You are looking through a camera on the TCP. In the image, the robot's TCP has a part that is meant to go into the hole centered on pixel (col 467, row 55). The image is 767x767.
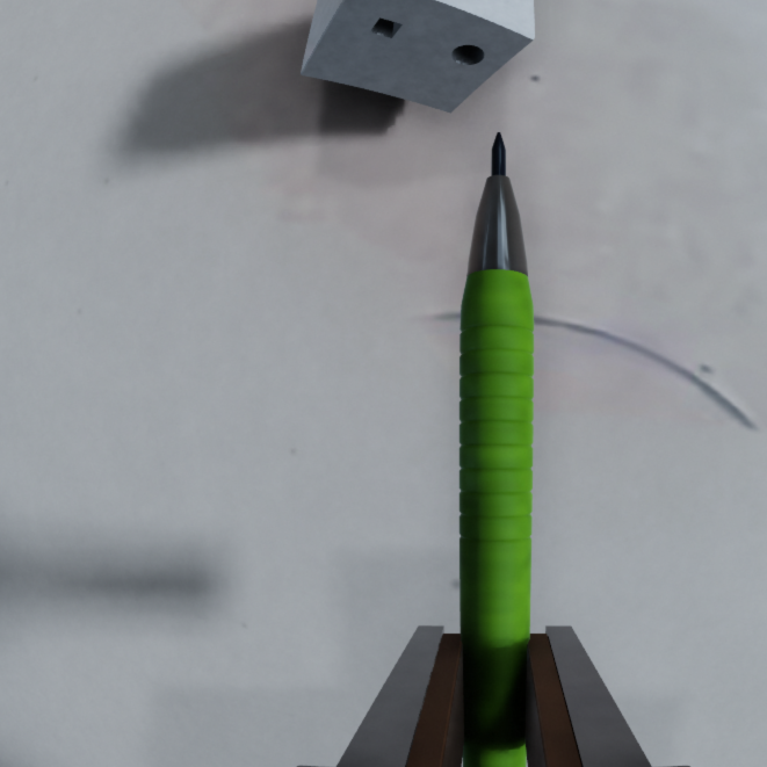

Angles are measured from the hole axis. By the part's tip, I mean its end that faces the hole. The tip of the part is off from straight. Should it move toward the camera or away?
away
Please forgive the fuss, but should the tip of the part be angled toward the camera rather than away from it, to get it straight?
No
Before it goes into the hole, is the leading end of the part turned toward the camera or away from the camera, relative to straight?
toward
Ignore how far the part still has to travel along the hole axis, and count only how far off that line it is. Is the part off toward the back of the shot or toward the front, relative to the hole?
Toward the front
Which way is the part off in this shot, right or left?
It's off to the right.
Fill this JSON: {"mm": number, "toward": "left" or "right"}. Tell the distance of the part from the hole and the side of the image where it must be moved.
{"mm": 4.8, "toward": "left"}
